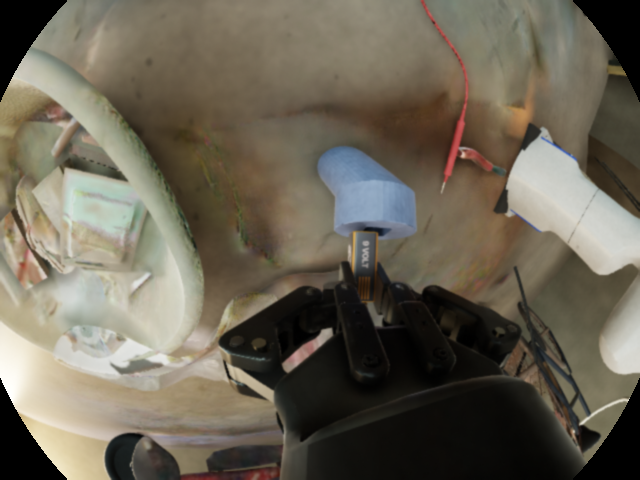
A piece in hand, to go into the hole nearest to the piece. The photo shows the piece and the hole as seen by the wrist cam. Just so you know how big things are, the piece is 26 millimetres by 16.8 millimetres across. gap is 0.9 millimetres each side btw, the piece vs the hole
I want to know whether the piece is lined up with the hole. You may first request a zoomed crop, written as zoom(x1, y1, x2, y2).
zoom(320, 190, 440, 310)
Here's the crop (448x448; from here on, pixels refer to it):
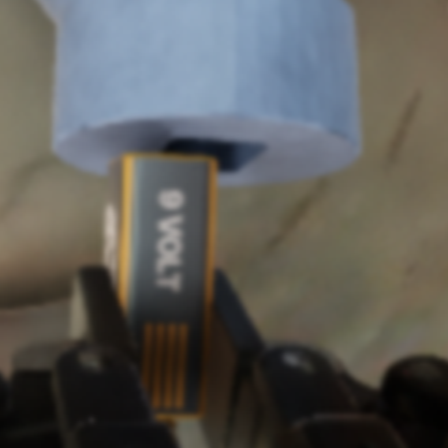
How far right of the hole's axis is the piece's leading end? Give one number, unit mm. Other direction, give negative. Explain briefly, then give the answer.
Leading end at (159,159), hole at (206,156)
Gap along the axis ≈ 2.9 mm
Pushed straight in, it lands at (159,144)
Its miss has a component of 46.7 px left
Scale that way ≈ 5.29 px/mm
Offset = 46.7 / 5.29 = 8.8 mm
=> -8.8
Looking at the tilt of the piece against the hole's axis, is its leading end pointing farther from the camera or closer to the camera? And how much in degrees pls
Closer, 8°
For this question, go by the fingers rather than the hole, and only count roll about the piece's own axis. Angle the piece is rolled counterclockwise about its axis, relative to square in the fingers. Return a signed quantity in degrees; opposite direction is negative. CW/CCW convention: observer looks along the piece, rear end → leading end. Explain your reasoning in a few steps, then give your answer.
Across its leading end, its midline runs from (113,157) to (204,161)
Square in the fingers, that would run from (113,157) to (203,161)
So it's rolled about 1° counterclockwise
=> 1
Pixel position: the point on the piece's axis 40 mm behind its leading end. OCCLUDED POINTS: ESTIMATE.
(150,378)
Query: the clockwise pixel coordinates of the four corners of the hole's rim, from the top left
(173,136), (273,143), (233,173), (147,168)
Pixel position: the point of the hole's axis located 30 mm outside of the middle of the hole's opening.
(202,313)
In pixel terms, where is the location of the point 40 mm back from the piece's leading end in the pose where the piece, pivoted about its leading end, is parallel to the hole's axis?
(151,381)
